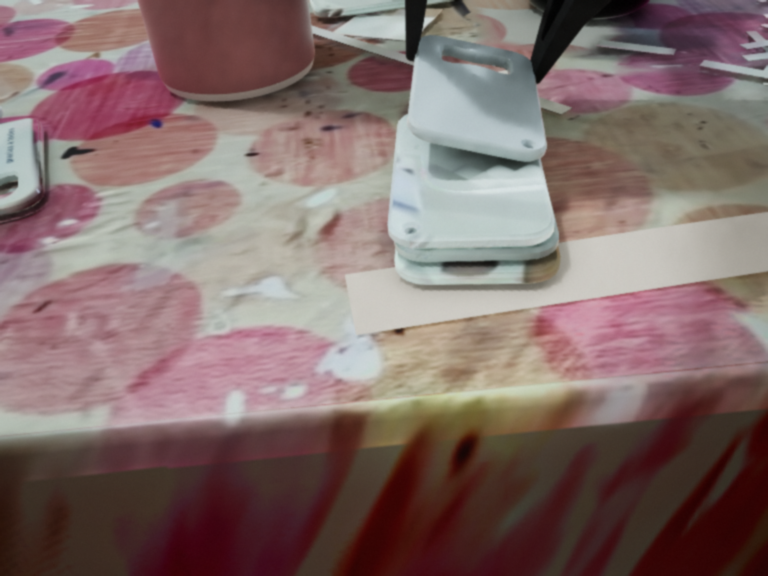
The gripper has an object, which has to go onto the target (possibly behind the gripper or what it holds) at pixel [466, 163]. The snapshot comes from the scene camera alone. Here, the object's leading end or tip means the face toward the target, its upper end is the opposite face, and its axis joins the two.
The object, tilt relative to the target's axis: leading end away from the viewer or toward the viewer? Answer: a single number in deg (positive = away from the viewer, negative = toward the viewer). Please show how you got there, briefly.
If it were straight, the object would be seen about 65° from end-on
It's seen about 64° from end-on
Its upper end leans 65 - 64 = 1° toward the viewer, so its leading end points away from the viewer
=> 1
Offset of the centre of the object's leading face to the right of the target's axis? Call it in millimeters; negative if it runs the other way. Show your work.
Leading end at [474, 97], target at [466, 163]
Gap along the axis ≈ 9.0 mm
Pushed straight on, it lands at [473, 121]
Its miss has a component of 6.7 px to the right
Scale that way ≈ 2.91 px/mm
Offset = 6.7 / 2.91 = 2.3 mm
=> 2.3
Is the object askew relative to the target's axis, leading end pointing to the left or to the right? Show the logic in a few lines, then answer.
Leading end at [474, 97]
10 mm back along its center line: [481, 71]
If it were straight, that would be at [474, 70]
The difference has a component of 7.2 px to the right
At about 2.93 px/mm, that's 7.2 / 2.93 = 2.5 mm
Its upper end leans asin(2.5 / 10) = 14° that way, so its leading end points to the left
=> left
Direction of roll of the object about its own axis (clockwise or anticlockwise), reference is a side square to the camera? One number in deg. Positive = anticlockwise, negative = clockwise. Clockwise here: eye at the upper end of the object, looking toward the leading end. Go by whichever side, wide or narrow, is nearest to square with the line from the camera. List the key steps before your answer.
Across its leading end, its midline runs from [411, 84] to [536, 110]
Square to the camera, that would run from [412, 80] to [536, 115]
So it's rolled about 8° anticlockwise
=> 8
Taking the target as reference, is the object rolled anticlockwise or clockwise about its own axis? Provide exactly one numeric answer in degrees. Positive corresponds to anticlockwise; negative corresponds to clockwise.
-2
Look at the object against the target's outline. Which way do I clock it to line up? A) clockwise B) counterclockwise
B
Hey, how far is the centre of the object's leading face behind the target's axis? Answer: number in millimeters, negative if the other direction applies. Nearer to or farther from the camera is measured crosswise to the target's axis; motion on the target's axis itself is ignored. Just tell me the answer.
29.9
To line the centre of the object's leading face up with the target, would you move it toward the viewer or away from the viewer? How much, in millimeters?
29.9 mm toward
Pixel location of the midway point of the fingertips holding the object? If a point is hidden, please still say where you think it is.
[472, 65]
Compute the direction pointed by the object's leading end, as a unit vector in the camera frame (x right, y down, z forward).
[-0.18, 0.72, 0.67]
